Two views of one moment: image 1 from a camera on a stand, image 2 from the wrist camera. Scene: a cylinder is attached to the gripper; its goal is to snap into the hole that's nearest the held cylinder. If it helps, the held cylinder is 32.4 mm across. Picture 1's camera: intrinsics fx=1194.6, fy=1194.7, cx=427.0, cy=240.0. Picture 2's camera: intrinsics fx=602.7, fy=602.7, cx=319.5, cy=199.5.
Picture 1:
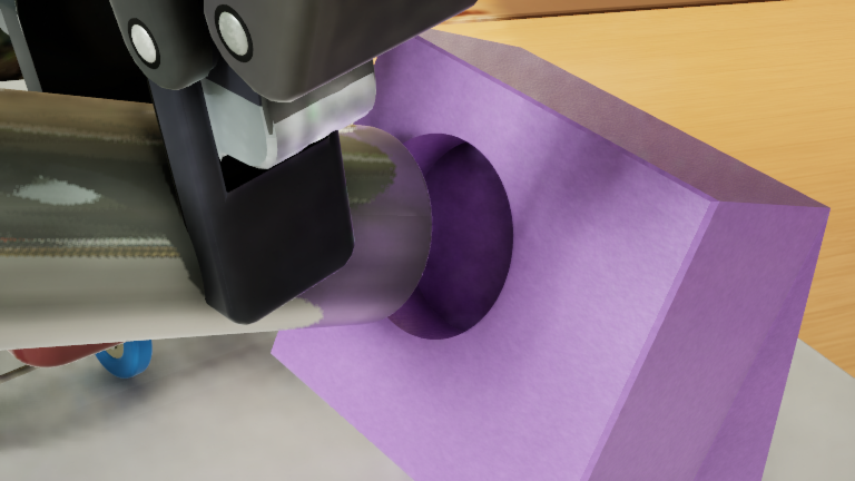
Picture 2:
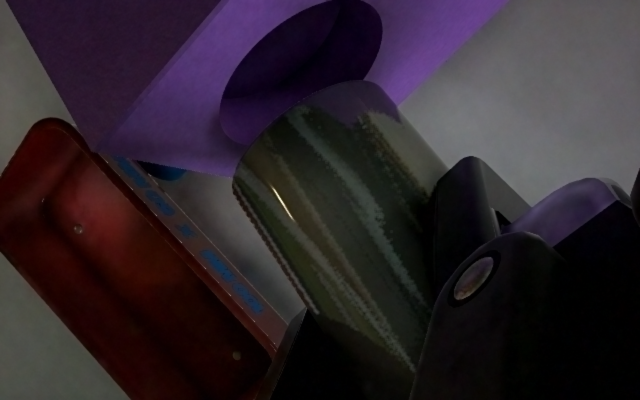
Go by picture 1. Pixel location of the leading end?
(360,225)
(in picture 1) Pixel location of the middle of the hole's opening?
(431,236)
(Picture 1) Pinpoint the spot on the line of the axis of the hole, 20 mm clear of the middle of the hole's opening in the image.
(345,235)
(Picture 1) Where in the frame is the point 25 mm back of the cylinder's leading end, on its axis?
(240,223)
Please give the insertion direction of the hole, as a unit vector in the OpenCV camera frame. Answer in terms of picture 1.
[0.66, 0.00, 0.75]
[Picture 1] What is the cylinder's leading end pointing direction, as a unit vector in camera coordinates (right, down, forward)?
[0.67, 0.00, 0.74]
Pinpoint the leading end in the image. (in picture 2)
(309,145)
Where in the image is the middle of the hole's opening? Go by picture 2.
(304,79)
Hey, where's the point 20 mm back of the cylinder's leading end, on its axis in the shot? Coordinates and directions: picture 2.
(374,232)
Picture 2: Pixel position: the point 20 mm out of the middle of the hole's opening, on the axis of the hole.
(369,161)
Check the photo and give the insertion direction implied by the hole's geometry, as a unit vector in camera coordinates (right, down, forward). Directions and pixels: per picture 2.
[-0.55, -0.76, 0.36]
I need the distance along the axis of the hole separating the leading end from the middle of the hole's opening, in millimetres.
9.4
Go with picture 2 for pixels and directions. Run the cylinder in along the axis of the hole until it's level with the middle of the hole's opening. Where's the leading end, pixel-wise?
(282,109)
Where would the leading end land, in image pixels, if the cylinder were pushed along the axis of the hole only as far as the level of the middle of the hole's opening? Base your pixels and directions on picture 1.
(399,225)
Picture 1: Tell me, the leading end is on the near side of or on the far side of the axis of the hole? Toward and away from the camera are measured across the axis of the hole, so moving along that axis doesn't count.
Far side
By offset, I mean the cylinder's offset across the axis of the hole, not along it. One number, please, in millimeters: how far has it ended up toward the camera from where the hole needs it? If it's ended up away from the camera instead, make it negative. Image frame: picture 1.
-7.2 mm
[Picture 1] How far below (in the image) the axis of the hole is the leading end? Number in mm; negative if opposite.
-1.7
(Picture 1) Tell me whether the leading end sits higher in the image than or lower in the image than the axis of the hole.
Higher
